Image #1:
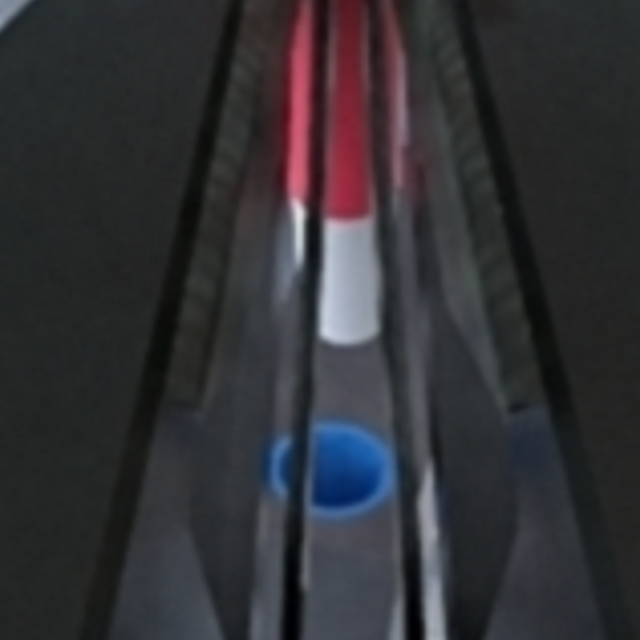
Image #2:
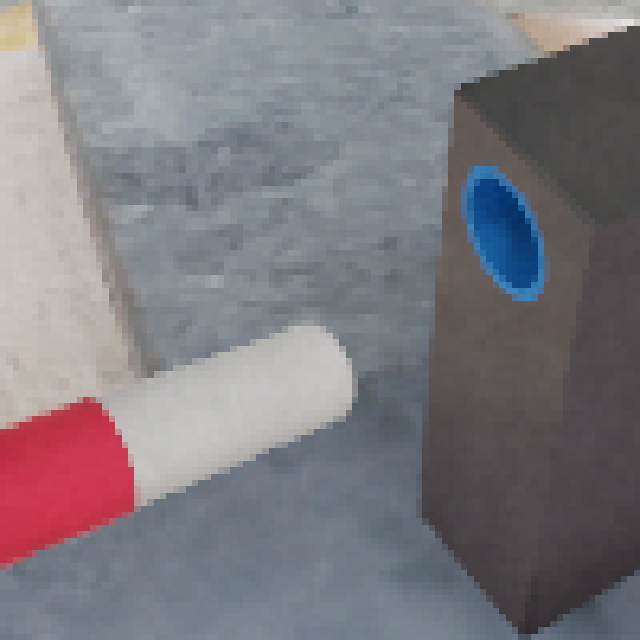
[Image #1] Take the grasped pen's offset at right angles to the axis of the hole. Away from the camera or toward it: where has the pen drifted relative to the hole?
Away from it
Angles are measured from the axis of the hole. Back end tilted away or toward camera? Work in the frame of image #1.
toward
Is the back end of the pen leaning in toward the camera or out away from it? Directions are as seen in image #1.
toward
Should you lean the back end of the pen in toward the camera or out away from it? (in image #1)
away
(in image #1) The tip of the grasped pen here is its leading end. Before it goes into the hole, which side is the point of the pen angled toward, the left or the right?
It's angled toward the right.
